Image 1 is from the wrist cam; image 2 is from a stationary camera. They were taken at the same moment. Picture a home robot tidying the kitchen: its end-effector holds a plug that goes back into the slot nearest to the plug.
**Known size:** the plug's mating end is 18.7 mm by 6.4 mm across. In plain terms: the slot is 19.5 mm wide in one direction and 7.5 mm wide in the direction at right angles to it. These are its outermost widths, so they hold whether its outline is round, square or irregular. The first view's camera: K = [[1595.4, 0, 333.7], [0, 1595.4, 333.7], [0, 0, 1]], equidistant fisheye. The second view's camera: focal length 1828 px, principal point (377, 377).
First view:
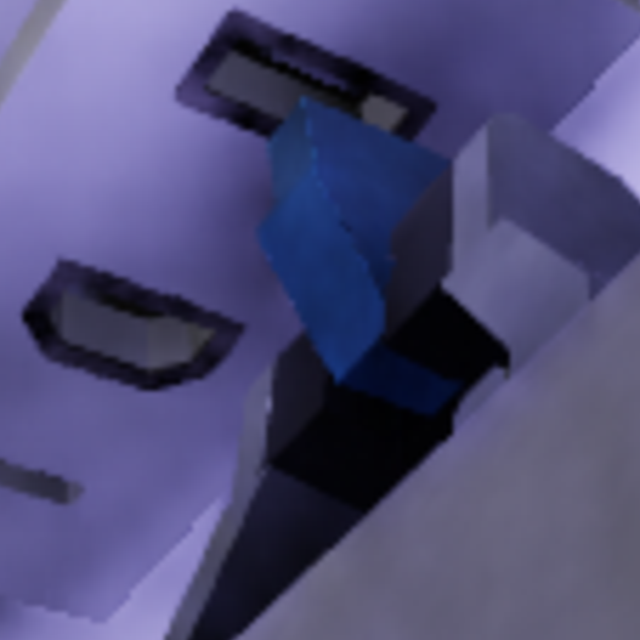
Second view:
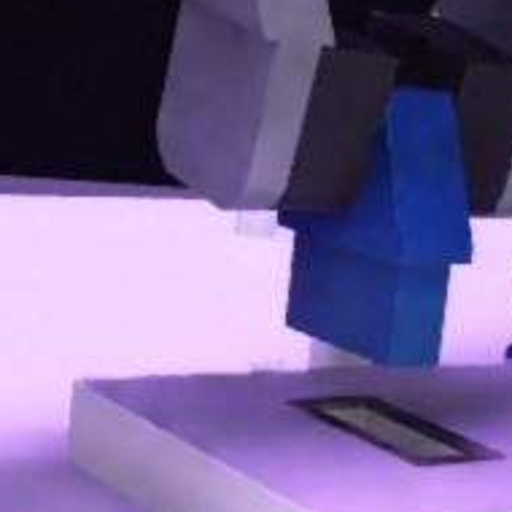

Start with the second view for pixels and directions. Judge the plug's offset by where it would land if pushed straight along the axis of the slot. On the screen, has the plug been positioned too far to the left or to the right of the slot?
It has been positioned too far to the left.
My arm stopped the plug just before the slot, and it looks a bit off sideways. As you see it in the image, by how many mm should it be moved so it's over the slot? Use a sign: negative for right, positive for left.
-4 mm
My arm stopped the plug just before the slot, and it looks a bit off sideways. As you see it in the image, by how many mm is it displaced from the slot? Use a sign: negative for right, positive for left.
+4 mm
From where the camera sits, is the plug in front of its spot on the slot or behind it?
behind
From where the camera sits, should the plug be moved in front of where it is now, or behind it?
in front
